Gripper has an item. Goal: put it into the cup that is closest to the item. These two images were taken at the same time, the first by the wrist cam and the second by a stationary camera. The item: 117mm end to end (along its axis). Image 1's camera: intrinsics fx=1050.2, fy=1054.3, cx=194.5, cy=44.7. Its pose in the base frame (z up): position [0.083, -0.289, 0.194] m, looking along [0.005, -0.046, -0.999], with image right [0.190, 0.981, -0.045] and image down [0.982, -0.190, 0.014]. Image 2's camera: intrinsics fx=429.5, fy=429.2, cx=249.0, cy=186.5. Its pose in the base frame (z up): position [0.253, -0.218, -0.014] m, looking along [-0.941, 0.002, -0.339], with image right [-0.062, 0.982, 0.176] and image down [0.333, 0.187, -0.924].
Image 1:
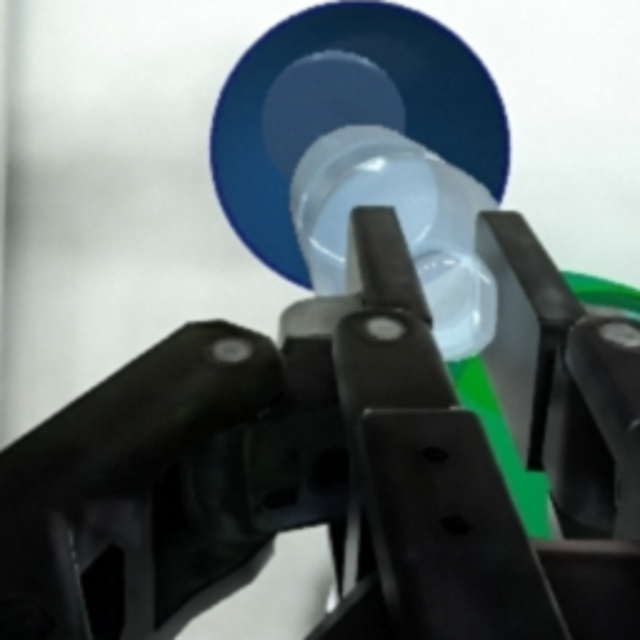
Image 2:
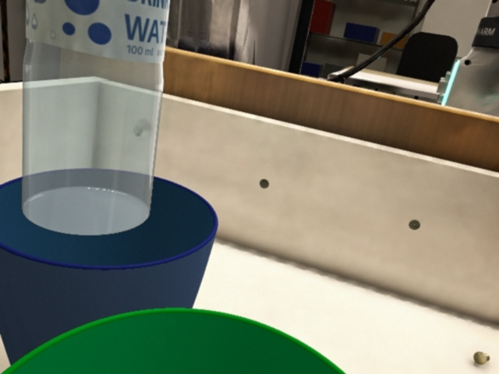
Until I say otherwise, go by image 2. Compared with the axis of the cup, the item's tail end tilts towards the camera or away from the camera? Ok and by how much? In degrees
away, 1°
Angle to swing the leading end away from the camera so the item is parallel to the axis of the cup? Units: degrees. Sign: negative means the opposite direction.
1
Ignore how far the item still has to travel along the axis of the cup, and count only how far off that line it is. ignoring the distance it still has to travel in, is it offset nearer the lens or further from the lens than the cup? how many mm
nearer the lens, 10.5 mm
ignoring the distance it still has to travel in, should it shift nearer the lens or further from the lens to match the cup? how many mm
further from the lens, 10.5 mm
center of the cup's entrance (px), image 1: (359, 149)
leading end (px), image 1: (363, 197)
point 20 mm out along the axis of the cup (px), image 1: (368, 159)
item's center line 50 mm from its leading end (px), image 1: (388, 231)
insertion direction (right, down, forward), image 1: [0.04, -0.01, 1.00]
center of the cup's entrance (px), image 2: (107, 206)
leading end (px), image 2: (89, 211)
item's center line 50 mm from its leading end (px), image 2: (98, 48)
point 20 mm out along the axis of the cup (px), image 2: (111, 152)
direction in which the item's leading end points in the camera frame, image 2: [-0.17, 0.93, 0.32]
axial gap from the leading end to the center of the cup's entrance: 3.1 mm
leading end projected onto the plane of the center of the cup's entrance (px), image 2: (88, 219)
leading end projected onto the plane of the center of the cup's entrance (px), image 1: (362, 195)
